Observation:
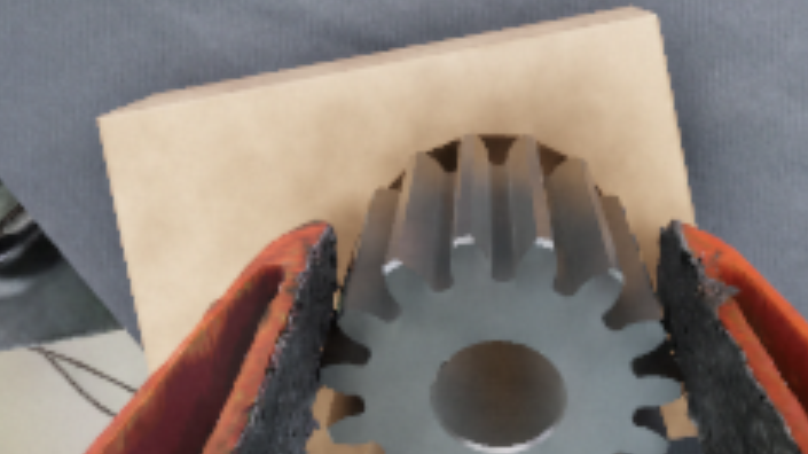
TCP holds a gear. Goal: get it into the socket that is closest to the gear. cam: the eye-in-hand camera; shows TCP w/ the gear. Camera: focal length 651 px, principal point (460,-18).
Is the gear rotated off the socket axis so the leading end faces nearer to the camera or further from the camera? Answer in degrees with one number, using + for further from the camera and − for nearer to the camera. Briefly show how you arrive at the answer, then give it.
If it were straight, the gear would be seen about 25° from end-on
It's seen about 37° from end-on
Its tail end leans 37 - 25 = 12° further from the camera, so its leading end points nearer to the camera
=> -12
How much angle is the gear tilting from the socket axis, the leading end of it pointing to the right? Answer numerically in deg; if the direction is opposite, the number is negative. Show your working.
Leading end at (494,257)
20 mm back along its center line: (497,361)
If it were straight, that would be at (496,330)
The difference has a component of 0.8 px to the right
At about 8.13 px/mm, that's 0.8 / 8.13 = 0.1 mm
Its tail end leans asin(0.1 / 20) = 0° that way
=> 0
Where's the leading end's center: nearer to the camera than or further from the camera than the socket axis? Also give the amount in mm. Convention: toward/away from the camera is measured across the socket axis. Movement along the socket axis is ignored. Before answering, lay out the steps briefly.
Leading end at (494,257), socket at (493,263)
Gap along the axis ≈ 10.1 mm
Pushed straight in, it lands at (493,230)
Its miss has a component of 32.8 px nearer to the camera
Scale that way ≈ 5.85 px/mm
Offset = 32.8 / 5.85 = 5.6 mm
=> 5.6 mm nearer
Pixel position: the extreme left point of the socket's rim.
(364,263)
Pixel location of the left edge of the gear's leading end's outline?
(356,257)
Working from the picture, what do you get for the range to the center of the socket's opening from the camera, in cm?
12.0 cm
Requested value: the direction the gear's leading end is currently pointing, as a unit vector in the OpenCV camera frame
[0.03, -0.24, 0.97]
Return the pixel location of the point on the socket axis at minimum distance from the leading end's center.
(494,293)
